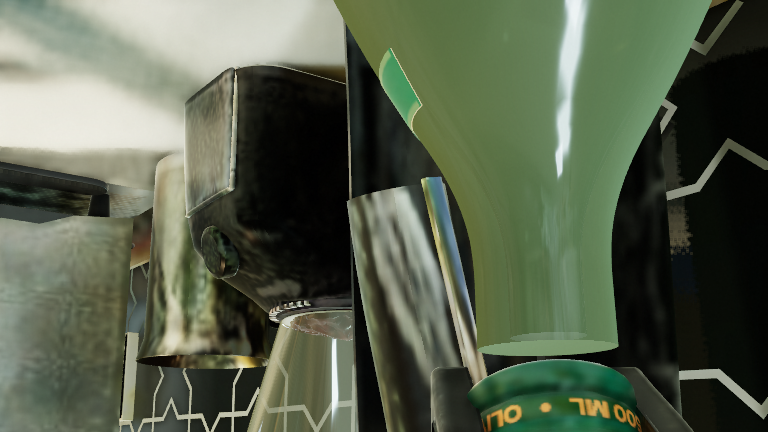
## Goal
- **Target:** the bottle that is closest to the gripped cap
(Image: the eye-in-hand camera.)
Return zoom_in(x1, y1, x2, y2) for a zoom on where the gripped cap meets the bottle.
zoom_in(370, 142, 660, 432)
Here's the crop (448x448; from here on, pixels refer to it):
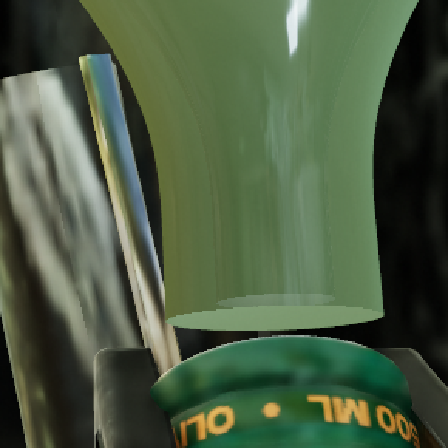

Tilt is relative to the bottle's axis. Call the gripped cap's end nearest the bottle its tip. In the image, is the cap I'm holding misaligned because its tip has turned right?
No

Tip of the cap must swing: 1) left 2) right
2

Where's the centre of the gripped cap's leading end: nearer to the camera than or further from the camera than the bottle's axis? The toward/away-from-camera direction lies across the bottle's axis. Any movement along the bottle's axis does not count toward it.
Further

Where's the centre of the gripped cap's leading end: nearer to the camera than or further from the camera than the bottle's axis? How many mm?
5 mm further

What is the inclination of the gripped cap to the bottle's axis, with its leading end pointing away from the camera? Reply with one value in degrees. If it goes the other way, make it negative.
22

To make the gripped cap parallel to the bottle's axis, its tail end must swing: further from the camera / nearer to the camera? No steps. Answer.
Further

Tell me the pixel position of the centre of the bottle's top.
(273, 319)

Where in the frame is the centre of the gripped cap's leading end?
(273, 392)

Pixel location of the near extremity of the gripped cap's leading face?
(265, 331)

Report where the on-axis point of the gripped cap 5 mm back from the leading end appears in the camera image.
(279, 431)

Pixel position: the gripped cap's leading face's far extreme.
(280, 444)

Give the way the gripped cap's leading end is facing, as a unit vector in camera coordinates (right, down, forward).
[-0.01, -0.79, 0.62]

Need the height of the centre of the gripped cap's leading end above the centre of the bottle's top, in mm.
8

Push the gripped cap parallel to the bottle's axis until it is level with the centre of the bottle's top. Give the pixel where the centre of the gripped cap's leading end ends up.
(269, 323)
